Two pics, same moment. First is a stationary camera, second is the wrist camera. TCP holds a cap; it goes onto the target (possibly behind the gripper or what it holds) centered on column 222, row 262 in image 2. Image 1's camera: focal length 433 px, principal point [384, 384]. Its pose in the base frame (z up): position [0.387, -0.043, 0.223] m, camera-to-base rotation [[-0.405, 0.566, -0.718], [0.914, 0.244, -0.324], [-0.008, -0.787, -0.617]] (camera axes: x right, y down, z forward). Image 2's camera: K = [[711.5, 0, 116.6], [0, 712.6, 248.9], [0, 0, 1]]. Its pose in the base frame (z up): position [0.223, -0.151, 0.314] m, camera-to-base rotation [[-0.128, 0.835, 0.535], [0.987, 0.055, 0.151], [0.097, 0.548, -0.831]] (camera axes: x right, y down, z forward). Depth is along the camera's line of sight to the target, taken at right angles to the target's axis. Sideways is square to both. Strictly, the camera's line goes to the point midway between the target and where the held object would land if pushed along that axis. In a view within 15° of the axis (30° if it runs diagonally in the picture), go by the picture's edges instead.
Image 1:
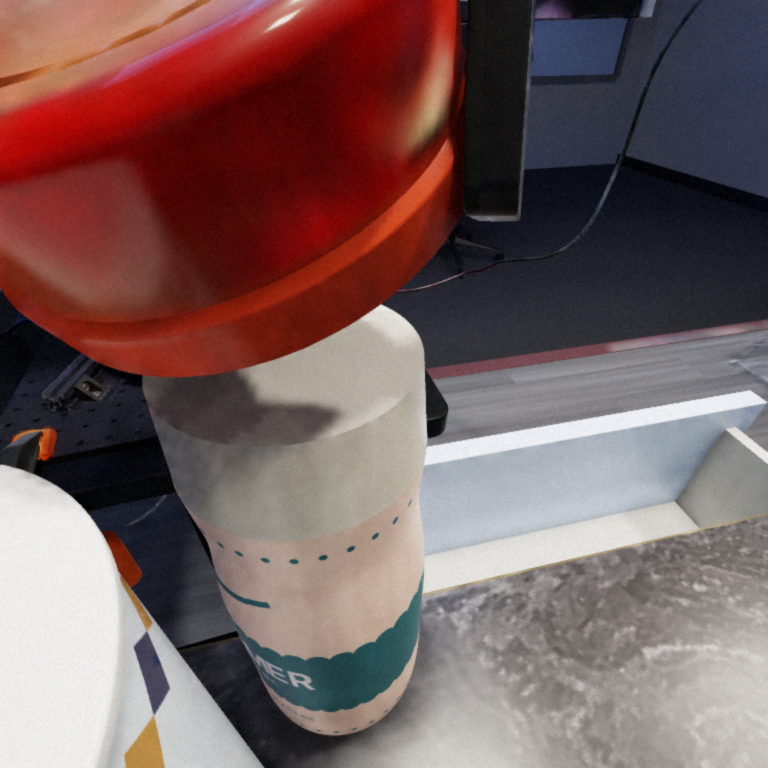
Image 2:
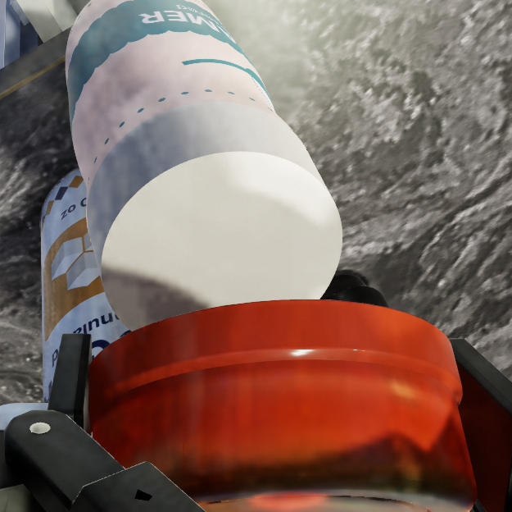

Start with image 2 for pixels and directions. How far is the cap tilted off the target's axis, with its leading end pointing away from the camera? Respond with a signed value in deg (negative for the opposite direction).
-22

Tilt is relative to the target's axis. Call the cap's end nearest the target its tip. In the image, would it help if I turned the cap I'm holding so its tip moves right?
No

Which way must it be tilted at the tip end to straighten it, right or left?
left

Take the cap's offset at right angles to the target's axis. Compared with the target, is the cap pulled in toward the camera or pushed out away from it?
Pushed out

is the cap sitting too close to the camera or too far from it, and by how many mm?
too far from the camera, 4.7 mm
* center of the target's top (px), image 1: [288, 348]
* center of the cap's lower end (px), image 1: [250, 184]
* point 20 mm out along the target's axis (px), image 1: [274, 265]
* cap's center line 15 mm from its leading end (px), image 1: [199, 91]
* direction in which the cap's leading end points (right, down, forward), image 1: [0.21, 0.47, 0.86]
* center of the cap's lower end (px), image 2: [262, 376]
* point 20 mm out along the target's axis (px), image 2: [241, 311]
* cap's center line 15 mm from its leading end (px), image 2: [270, 445]
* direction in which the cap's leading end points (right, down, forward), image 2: [-0.01, -0.86, 0.52]
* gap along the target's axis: 36.5 mm
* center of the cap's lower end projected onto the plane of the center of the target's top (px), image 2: [224, 277]
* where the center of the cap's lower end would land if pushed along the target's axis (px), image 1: [283, 360]
